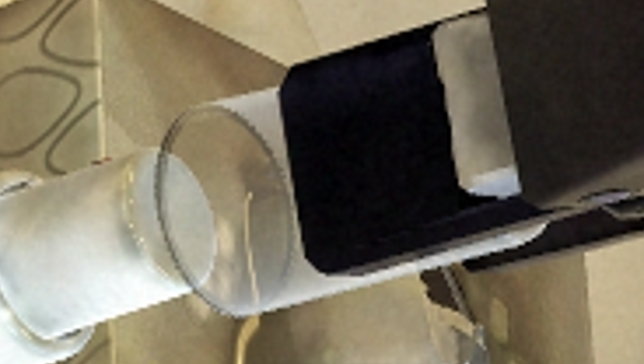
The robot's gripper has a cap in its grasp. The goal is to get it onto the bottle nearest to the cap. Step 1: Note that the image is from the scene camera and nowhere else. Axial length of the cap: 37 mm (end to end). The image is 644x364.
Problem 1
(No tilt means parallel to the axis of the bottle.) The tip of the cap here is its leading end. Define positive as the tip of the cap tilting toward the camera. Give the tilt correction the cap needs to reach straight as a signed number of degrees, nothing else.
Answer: 5

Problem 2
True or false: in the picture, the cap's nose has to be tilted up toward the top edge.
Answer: False

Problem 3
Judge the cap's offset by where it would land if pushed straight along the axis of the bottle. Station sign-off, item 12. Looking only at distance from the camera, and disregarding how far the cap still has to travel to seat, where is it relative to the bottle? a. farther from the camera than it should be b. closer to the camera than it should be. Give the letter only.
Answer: a

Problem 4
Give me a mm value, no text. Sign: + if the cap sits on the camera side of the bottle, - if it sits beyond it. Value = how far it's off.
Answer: -3.7

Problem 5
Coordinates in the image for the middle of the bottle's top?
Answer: [174, 217]

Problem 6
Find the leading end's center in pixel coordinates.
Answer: [224, 210]

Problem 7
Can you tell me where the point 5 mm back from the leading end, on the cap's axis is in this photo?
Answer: [261, 201]

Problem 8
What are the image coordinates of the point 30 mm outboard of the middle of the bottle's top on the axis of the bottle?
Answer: [403, 134]

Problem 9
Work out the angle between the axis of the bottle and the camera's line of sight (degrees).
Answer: 56

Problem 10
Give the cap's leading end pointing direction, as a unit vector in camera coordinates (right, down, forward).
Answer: [-0.73, 0.19, 0.66]

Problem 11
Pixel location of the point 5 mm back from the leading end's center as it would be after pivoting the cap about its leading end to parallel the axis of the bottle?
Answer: [262, 196]

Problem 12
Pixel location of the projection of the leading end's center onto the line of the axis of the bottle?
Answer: [202, 206]

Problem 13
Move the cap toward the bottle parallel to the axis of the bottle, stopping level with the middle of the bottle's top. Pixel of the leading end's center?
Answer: [195, 220]
